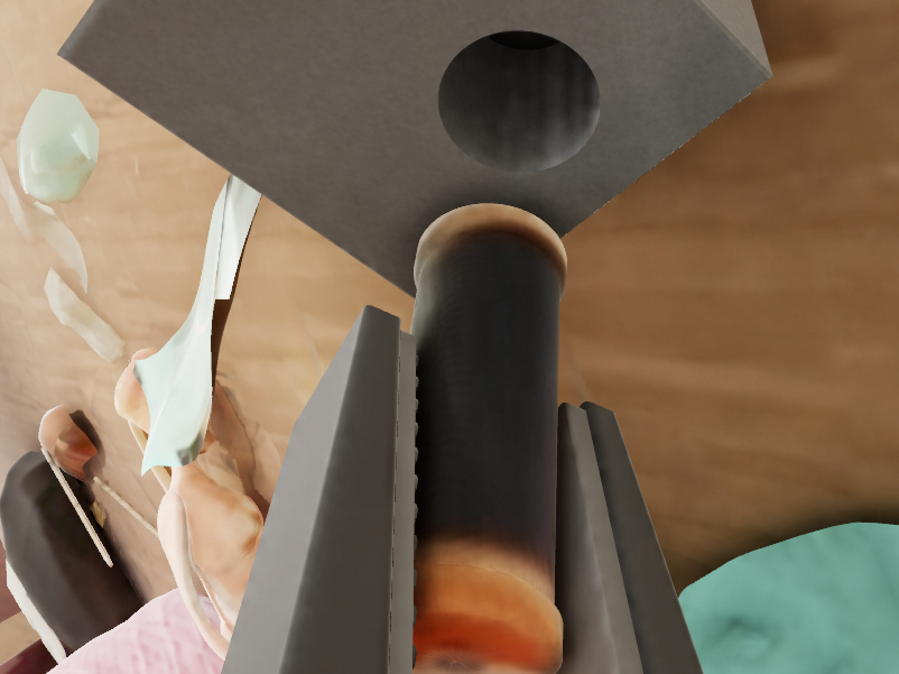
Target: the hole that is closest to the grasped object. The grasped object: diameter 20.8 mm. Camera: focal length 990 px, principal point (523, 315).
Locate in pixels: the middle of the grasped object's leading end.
(491, 260)
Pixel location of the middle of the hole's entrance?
(519, 105)
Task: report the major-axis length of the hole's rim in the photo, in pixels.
163
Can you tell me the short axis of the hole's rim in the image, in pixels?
141
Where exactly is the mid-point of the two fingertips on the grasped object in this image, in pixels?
(455, 436)
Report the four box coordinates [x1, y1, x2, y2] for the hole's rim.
[437, 30, 600, 172]
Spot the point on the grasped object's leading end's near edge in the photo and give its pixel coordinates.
(496, 200)
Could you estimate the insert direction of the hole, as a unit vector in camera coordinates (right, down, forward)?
[0.03, -0.69, 0.72]
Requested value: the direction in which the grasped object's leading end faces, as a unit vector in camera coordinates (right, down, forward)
[0.04, -0.70, 0.71]
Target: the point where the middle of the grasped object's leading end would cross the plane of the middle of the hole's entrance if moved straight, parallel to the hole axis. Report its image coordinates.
(496, 211)
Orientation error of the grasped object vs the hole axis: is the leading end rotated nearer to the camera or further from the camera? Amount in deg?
0.8 deg nearer
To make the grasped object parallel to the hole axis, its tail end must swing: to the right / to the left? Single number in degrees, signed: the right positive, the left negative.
+0.3
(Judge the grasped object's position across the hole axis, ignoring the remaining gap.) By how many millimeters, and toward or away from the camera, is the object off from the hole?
18.0 mm away from the camera.
